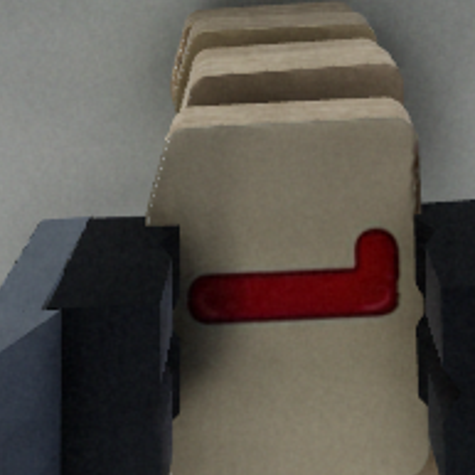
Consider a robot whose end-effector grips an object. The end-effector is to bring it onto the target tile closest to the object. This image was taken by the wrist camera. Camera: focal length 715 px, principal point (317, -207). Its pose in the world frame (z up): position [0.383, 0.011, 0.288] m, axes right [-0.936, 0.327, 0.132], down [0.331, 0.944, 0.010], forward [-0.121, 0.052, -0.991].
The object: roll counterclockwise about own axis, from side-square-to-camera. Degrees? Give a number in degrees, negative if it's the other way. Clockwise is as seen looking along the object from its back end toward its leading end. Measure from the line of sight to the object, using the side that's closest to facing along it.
0

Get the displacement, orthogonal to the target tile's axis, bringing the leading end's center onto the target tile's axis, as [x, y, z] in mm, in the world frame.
[-1.8, 0.1, 0.0]

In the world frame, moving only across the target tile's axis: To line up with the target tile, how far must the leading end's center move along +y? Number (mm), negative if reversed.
+0.1

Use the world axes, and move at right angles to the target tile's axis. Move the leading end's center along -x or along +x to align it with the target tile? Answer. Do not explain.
-x

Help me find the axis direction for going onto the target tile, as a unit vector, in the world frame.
[0.00, 0.00, -1.00]

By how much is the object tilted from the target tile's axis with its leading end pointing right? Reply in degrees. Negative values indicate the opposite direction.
+4

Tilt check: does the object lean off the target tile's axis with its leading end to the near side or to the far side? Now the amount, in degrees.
Far side, 5°

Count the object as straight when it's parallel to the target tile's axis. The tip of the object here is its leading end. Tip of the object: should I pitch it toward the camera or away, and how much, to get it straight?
Toward, 5°

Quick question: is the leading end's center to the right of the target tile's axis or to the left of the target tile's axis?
Left

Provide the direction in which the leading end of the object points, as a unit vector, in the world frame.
[-0.05, 0.09, -0.99]
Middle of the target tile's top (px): (294, 215)
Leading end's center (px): (286, 268)
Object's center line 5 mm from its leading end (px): (286, 297)
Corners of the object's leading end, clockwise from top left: (153, 108), (408, 95), (419, 429), (158, 449)
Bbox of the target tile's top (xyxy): [176, 62, 410, 370]
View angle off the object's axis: 30°
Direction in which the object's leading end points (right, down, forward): [-0.06, 0.06, 1.00]
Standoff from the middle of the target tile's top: 8.7 mm
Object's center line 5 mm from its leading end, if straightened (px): (290, 301)
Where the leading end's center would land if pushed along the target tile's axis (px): (279, 220)
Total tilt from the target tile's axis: 6°
